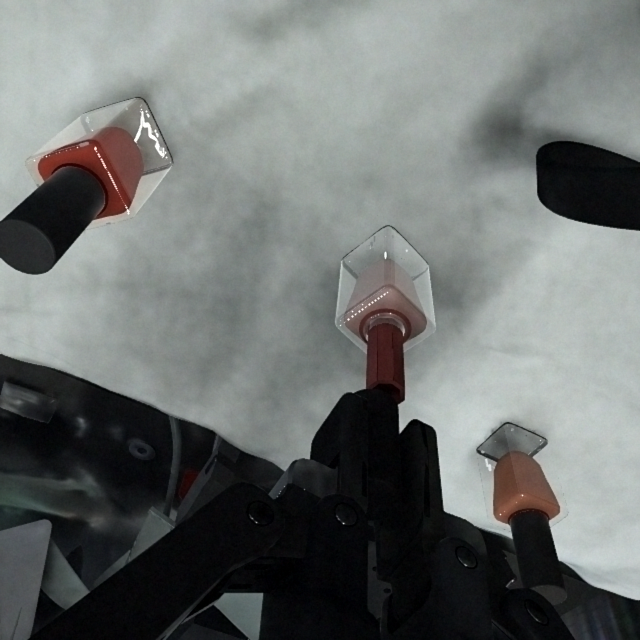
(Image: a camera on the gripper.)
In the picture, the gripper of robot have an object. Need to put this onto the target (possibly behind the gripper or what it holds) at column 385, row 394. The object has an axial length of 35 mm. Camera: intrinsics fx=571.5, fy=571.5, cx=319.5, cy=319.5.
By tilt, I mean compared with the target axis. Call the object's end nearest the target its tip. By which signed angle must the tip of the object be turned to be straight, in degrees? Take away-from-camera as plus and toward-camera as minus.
-4°

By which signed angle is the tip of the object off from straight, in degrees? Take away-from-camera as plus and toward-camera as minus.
+4°

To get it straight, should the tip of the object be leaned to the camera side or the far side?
Lean it 4° to the camera side.

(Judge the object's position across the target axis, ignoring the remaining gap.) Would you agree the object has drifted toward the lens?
No

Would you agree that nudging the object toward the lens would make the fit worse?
No

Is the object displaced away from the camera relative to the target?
Yes

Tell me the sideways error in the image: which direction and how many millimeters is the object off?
Left, 4.4 mm

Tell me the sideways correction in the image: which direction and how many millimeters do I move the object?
Right, 4.4 mm
